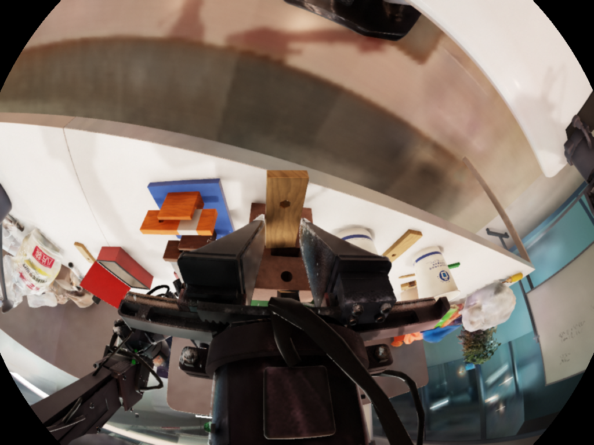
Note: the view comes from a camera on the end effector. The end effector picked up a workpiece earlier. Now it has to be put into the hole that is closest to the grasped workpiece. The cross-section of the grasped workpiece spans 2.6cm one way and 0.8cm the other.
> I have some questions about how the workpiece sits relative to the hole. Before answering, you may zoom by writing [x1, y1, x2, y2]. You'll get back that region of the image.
[220, 140, 360, 280]
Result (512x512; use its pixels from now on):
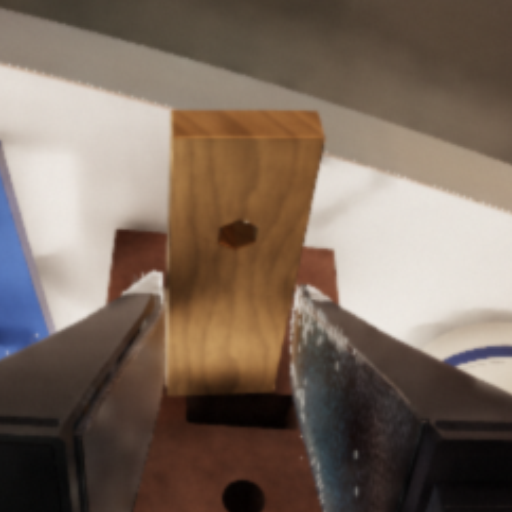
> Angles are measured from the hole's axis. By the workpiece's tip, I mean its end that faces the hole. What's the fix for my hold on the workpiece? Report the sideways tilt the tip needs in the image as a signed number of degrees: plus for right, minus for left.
-4°
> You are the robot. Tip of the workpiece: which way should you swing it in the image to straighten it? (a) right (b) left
b
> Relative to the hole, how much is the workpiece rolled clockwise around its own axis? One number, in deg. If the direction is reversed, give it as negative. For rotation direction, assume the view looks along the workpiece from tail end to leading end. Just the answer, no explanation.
-5
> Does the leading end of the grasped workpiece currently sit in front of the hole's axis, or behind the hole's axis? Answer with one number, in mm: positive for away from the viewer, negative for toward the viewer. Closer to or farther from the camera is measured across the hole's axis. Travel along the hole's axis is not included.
0.8
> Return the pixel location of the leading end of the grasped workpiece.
[219, 381]
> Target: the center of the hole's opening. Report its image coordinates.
[242, 409]
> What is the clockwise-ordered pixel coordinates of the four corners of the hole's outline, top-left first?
[187, 387], [297, 395], [298, 430], [186, 423]
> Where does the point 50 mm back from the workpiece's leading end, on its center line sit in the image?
[234, 242]
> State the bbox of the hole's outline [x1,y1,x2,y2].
[186, 387, 298, 430]
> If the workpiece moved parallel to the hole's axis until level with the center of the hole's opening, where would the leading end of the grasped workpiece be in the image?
[215, 399]
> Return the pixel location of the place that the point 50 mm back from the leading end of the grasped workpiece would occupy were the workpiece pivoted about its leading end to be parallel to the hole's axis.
[250, 244]
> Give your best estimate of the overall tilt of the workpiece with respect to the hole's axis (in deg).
4°
